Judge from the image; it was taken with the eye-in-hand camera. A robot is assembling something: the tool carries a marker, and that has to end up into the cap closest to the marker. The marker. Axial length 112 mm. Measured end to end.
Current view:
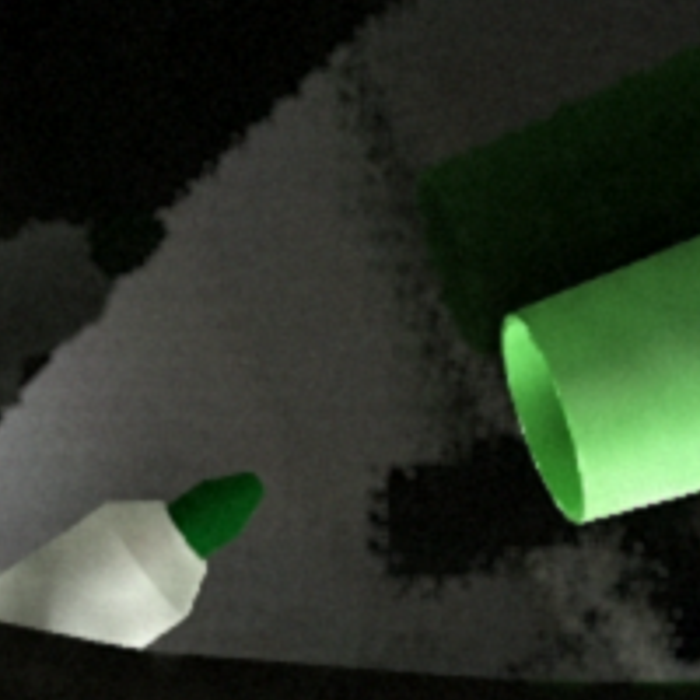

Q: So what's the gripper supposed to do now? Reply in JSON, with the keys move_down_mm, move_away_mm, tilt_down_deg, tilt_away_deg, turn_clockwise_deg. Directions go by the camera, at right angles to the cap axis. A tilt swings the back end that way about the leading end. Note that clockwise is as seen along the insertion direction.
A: {"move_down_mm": 2.2, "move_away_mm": 10.5, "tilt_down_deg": -16, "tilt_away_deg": -5, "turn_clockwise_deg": 0}
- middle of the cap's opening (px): [541, 419]
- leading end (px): [259, 480]
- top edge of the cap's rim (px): [509, 323]
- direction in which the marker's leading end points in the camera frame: [0.80, -0.57, -0.18]
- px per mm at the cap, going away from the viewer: 3.1
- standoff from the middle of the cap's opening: 20.4 mm
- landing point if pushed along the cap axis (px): [565, 376]
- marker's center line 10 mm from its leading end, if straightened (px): [115, 530]
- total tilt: 17°
